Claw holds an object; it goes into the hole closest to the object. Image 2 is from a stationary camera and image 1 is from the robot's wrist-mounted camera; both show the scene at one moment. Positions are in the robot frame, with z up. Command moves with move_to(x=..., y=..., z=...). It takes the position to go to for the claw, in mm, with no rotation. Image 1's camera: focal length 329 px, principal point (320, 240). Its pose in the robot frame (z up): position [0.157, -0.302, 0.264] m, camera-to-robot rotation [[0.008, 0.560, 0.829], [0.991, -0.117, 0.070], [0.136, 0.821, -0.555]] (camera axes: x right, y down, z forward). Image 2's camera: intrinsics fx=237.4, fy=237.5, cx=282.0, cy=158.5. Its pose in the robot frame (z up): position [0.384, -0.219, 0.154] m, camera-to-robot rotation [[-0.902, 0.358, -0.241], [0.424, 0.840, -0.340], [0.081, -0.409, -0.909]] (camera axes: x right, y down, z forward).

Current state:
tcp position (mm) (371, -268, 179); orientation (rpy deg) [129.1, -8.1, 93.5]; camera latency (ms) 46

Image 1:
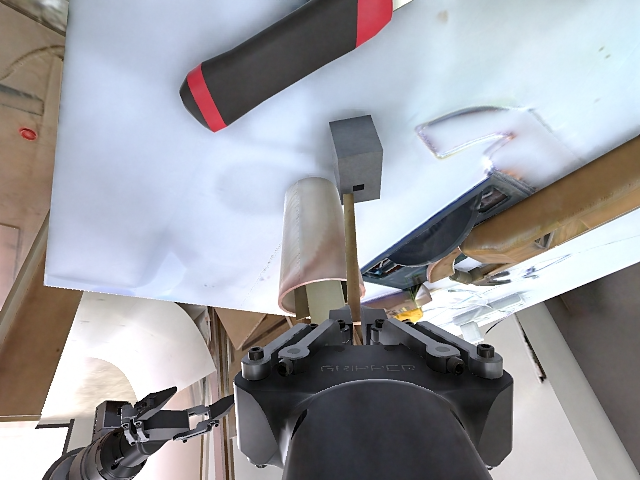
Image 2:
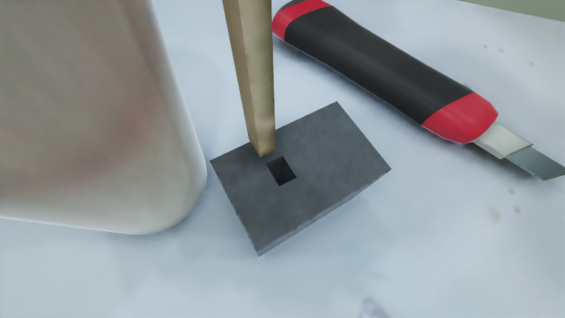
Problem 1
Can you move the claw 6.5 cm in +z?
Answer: move_to(x=371, y=-268, z=244)
